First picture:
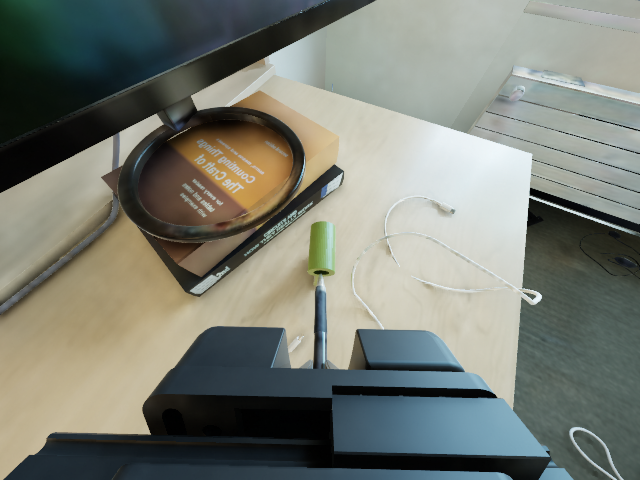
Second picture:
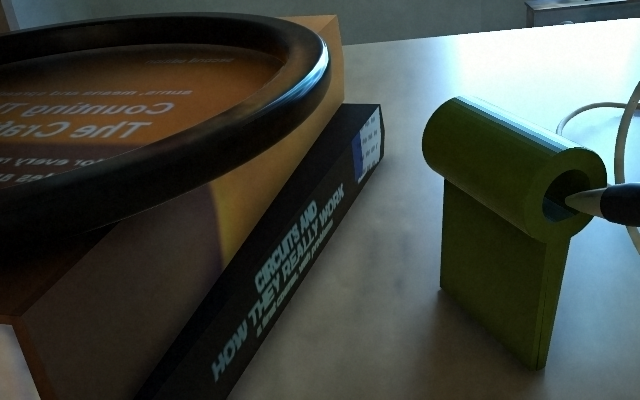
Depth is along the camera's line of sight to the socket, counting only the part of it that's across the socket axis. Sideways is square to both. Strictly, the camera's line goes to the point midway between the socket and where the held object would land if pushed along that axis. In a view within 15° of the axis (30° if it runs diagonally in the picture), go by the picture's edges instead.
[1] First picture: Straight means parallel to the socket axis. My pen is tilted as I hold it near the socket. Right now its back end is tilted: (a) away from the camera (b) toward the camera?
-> b
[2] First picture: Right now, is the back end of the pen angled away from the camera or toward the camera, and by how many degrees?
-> Toward the camera, 21 degrees
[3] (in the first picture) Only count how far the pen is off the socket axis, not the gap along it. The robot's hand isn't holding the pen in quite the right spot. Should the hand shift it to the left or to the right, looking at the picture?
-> It should shift it to the right.
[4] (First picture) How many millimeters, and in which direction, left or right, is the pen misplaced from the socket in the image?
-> 0.7 mm, left
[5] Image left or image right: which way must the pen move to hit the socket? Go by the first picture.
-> Image right
